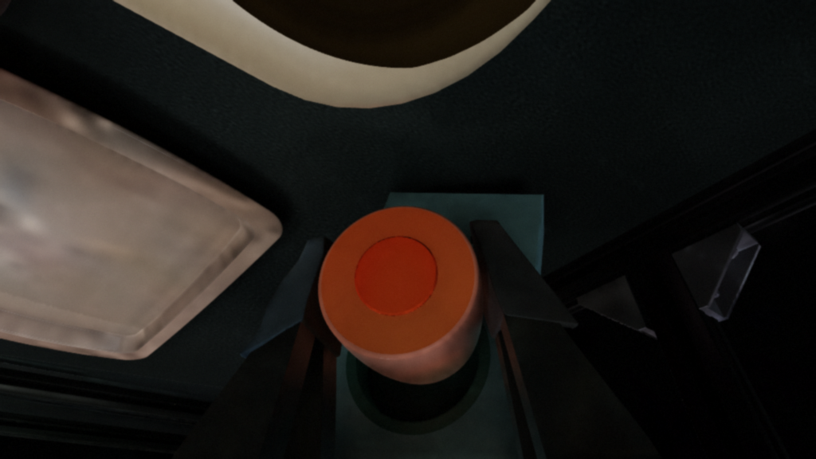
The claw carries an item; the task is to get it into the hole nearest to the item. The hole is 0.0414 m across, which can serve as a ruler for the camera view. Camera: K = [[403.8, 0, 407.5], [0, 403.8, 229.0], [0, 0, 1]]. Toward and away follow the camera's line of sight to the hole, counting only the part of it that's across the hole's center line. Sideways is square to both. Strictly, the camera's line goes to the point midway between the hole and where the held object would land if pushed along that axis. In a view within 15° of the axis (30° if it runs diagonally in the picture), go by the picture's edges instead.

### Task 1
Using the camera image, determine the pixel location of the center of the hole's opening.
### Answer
(415, 353)

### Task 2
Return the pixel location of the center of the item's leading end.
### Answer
(420, 322)

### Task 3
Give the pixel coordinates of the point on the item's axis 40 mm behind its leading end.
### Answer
(395, 274)

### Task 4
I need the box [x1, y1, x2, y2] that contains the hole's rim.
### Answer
[355, 297, 478, 421]

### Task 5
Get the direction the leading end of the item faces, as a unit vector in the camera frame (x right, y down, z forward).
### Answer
[0.17, 0.47, 0.87]

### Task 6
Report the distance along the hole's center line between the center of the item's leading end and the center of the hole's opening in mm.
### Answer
12.7 mm

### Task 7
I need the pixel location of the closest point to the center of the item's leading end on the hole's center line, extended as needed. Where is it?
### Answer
(405, 337)

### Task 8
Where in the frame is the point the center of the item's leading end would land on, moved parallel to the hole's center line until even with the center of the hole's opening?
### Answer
(429, 339)

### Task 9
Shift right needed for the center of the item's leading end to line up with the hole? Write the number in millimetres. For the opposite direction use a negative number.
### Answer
-6.3

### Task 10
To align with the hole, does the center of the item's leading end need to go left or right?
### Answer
left

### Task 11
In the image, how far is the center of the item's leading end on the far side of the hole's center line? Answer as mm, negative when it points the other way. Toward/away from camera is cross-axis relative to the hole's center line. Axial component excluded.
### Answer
1.8

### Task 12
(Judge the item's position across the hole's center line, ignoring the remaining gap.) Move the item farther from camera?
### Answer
No

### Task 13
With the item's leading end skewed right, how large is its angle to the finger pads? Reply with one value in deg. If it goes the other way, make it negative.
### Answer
1

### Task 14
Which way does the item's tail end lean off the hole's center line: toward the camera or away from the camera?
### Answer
toward

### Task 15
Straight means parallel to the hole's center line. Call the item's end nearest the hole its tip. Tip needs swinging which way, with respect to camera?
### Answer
Toward the camera.

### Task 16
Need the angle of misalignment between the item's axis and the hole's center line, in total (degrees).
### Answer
12 deg
